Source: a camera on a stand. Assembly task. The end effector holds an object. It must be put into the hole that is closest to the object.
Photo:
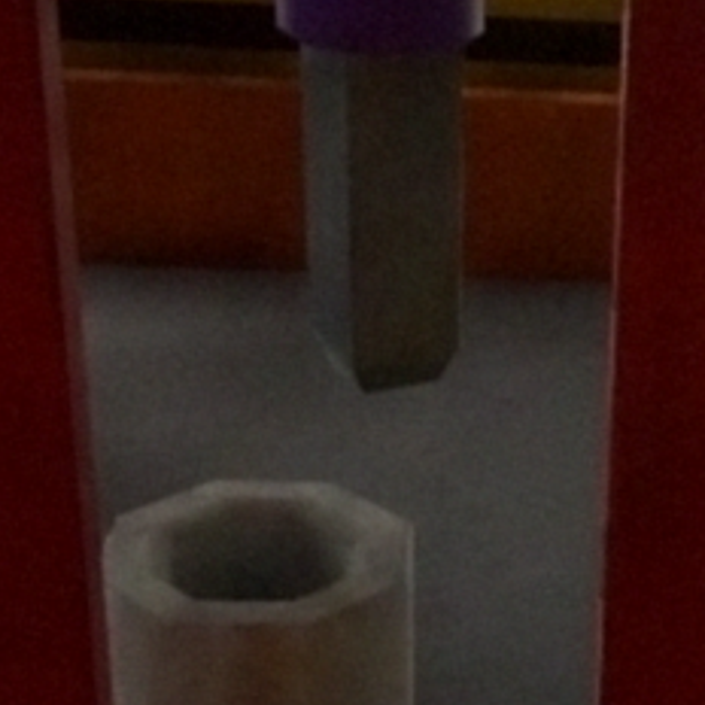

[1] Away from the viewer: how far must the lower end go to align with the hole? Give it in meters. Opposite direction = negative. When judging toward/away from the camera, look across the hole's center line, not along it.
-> 0.0041
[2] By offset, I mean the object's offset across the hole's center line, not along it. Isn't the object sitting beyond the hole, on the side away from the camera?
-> No
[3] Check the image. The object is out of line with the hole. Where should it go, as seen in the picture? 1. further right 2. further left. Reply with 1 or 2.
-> 2
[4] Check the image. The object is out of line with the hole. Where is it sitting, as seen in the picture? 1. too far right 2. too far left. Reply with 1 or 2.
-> 1
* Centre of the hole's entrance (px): (257, 547)
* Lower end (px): (385, 374)
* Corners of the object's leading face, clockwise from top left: (320, 364), (410, 349), (451, 385), (359, 401)
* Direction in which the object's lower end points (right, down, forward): [-0.07, 0.89, 0.45]
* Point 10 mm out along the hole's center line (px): (252, 424)
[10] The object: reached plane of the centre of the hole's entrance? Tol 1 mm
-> No
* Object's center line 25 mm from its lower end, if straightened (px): (381, 17)
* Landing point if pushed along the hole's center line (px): (388, 570)
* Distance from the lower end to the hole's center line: 0.0102 m
